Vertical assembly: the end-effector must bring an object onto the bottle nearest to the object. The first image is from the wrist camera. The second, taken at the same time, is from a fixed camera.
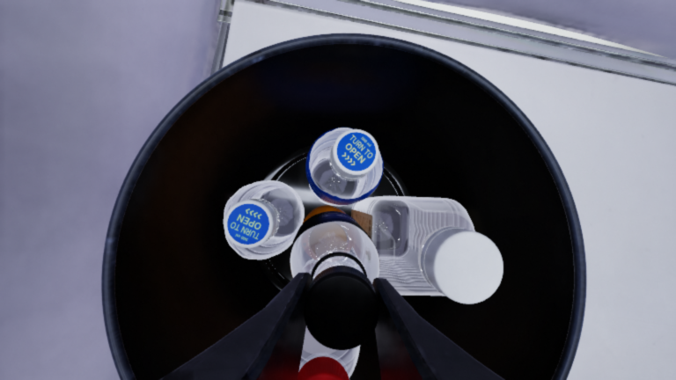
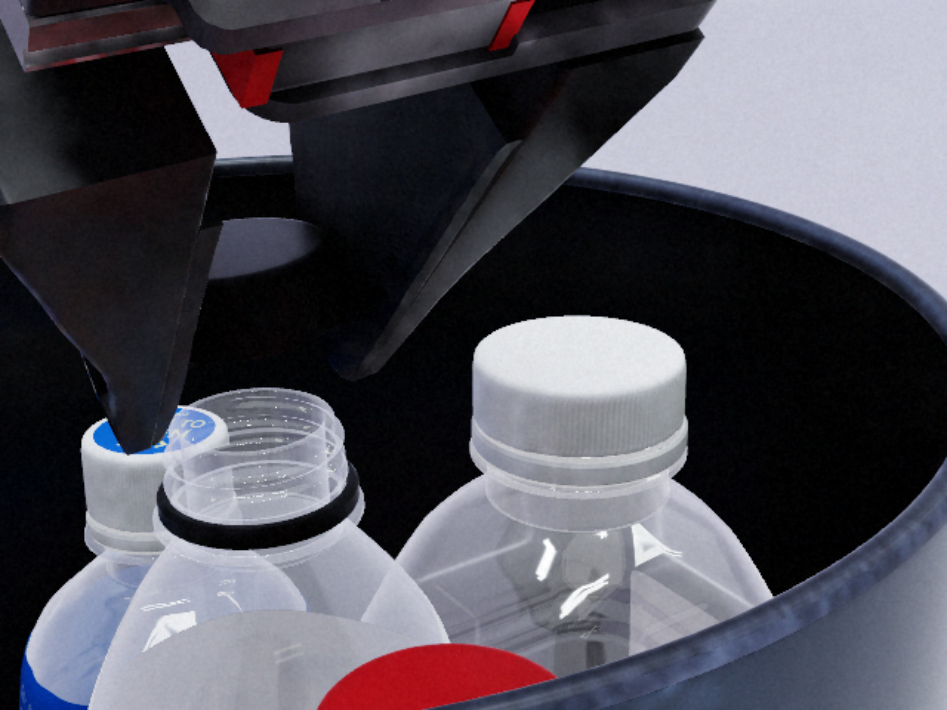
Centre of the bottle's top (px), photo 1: (340, 288)
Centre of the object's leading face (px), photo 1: (341, 300)
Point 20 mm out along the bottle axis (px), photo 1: (343, 305)
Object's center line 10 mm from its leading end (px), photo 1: (341, 310)
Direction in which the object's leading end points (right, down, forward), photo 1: [0.01, 0.06, 1.00]
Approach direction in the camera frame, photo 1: [-0.06, 0.05, 1.00]
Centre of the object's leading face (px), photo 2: (239, 322)
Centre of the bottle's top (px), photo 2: (252, 419)
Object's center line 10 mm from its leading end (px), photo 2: (229, 257)
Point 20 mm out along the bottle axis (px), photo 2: (240, 293)
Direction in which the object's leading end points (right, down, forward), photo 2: [0.08, 0.91, 0.40]
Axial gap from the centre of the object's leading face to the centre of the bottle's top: 16 mm
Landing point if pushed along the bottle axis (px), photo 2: (248, 419)
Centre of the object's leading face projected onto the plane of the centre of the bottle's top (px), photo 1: (339, 288)
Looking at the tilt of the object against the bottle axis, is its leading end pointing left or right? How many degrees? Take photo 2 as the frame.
Right, 4°
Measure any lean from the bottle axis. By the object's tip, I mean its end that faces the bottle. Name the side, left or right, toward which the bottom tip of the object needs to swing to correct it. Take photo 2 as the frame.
left
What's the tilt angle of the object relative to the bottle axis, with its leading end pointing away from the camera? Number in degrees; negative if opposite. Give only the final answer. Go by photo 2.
1
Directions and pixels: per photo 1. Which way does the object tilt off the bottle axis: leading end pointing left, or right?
Right
